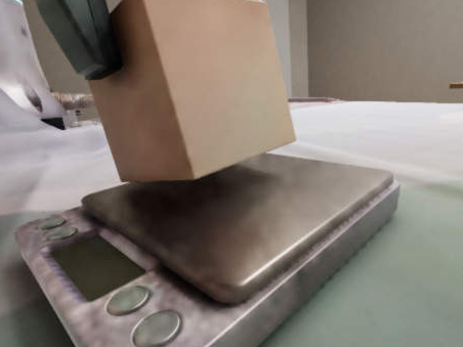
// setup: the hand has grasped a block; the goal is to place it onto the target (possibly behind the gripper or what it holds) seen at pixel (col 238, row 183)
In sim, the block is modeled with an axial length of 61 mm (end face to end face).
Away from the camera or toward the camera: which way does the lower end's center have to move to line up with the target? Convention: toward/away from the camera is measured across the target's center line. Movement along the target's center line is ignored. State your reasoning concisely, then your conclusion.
Lower end at (208, 161), target at (238, 183)
Gap along the axis ≈ 8.2 mm
Pushed straight on, it lands at (211, 178)
Its miss has a component of 8.0 px away from the camera
Scale that way ≈ 0.67 px/mm
Offset = 8.0 / 0.67 = 11.9 mm
Answer: toward
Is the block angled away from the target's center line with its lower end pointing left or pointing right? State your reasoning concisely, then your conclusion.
Lower end at (208, 161)
50 mm back along its center line: (179, 51)
If it were straight, that would be at (194, 46)
The difference has a component of 17.2 px left
At about 2.39 px/mm, that's 17.2 / 2.39 = 7.2 mm
Its tail end leans asin(7.2 / 50) = 8° that way, so its lower end points right
Answer: right
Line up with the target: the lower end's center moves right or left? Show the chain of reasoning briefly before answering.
Lower end at (208, 161), target at (238, 183)
Gap along the axis ≈ 8.2 mm
Pushed straight on, it lands at (211, 178)
Its miss has a component of 27.1 px left
Scale that way ≈ 2.21 px/mm
Offset = 27.1 / 2.21 = 12.3 mm
Answer: right
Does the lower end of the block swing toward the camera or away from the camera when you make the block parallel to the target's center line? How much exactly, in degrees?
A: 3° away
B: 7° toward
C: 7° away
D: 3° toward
C
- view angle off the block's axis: 84°
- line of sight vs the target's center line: 71°
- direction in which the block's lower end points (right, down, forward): [0.23, 0.96, 0.18]
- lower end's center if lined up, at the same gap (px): (237, 165)
